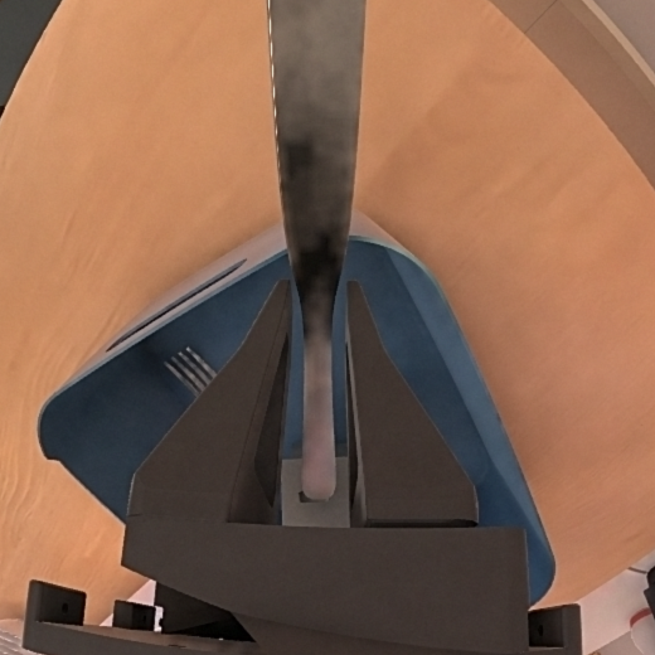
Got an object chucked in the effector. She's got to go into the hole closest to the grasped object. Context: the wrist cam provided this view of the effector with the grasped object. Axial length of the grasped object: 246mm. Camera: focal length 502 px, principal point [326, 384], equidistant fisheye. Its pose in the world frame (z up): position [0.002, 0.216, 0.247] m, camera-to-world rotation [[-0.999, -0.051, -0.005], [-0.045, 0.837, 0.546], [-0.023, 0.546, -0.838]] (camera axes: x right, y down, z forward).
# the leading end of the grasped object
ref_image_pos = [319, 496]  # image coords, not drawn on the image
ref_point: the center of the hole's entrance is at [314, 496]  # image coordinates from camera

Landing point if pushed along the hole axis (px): [319, 506]
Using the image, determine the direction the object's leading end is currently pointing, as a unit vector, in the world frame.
[-0.03, 0.95, -0.31]
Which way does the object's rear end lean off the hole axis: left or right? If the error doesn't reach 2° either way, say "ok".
ok
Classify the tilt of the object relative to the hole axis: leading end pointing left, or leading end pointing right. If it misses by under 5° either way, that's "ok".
ok
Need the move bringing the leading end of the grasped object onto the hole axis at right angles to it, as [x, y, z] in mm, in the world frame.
[2.9, -2.3, -4.7]
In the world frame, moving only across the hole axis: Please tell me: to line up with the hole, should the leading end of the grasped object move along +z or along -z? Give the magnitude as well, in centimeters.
-z, 0.47 cm
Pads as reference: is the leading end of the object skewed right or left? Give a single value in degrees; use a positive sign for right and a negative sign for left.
-1
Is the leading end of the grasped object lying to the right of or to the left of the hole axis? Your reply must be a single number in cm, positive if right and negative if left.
0.23
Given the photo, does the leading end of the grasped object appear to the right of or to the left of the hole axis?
Right
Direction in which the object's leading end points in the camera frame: [-0.01, 0.63, 0.78]
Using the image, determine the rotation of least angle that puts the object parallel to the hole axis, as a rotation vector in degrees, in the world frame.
[-10, 0, 0]
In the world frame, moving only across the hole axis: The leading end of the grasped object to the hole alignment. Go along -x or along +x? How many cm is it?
+x, 0.29 cm
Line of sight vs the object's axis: 26°
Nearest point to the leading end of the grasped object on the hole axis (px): [313, 485]
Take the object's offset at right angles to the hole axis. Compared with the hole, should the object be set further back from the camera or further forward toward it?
Further back
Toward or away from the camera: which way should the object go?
Away from the camera
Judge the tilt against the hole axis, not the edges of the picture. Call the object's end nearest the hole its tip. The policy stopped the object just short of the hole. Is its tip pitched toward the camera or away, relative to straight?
Its tip is pitched toward the camera.
